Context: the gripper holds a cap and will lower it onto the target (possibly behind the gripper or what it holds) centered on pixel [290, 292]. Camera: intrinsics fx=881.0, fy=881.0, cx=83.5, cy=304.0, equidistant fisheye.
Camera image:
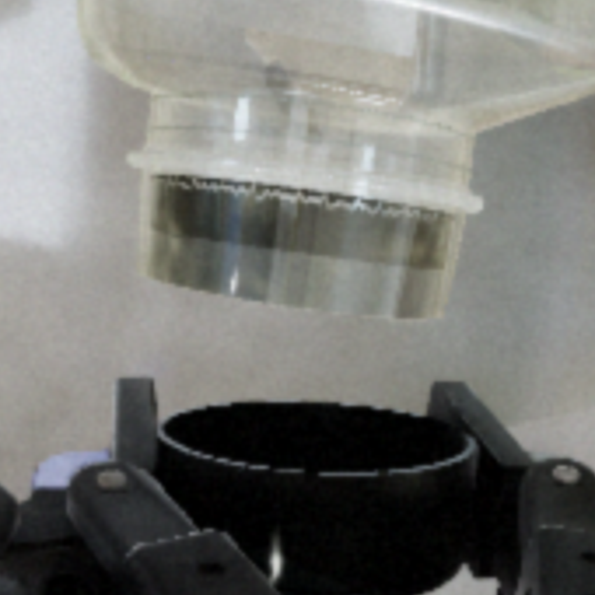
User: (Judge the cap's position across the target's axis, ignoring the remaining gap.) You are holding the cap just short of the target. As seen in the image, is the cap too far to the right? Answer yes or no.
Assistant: Yes
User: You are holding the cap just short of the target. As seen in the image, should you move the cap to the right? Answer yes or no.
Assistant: No
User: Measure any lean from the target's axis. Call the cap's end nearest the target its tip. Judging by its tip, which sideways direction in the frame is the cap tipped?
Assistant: Left
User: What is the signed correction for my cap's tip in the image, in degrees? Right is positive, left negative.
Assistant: 6°
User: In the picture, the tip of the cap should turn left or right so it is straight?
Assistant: right
